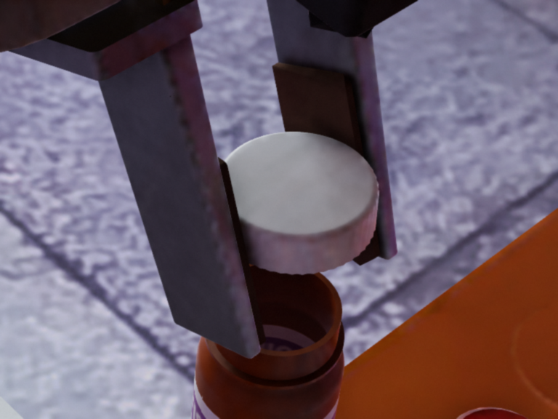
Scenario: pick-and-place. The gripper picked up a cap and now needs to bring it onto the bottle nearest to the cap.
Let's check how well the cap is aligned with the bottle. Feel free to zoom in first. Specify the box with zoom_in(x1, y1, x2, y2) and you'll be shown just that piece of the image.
zoom_in(130, 50, 430, 350)
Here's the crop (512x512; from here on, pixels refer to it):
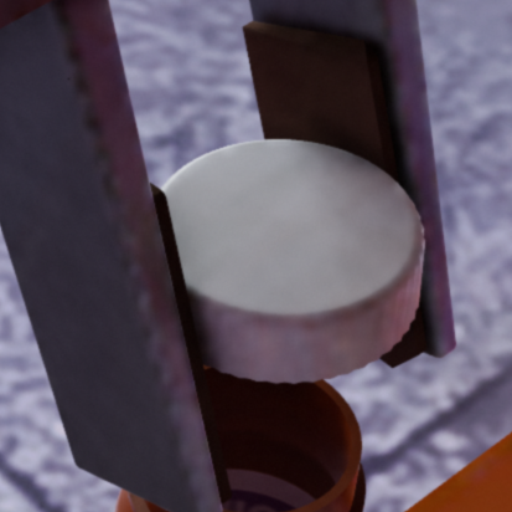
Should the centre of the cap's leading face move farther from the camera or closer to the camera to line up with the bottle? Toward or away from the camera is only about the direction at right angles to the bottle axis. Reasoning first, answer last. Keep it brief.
Lower end at (281, 285), bottle at (252, 436)
Gap along the axis ≈ 29.5 mm
Pushed straight on, it lands at (261, 430)
Its miss has a component of 6.8 px farther from the camera
Scale that way ≈ 5.36 px/mm
Offset = 6.8 / 5.36 = 1.3 mm
=> closer
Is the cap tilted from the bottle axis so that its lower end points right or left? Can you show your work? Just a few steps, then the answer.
Lower end at (281, 285)
10 mm back along its center line: (284, 229)
If it were straight, that would be at (289, 232)
The difference has a component of 4.9 px left
At about 7.65 px/mm, that's 4.9 / 7.65 = 0.6 mm
Its top leans asin(0.6 / 10) = 3° that way, so its lower end points right
=> right
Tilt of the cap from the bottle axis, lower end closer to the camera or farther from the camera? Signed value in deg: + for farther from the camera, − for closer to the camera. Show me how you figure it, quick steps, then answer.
Lower end at (281, 285)
10 mm back along its center line: (284, 229)
If it were straight, that would be at (289, 232)
The difference has a component of 2.6 px farther from the camera
At about 5.37 px/mm, that's 2.6 / 5.37 = 0.5 mm
Its top leans asin(0.5 / 10) = 3° that way, so its lower end points closer to the camera
=> -3
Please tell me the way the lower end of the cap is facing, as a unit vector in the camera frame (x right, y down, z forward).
[-0.03, 0.74, 0.68]
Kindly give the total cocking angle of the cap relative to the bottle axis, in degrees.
5°
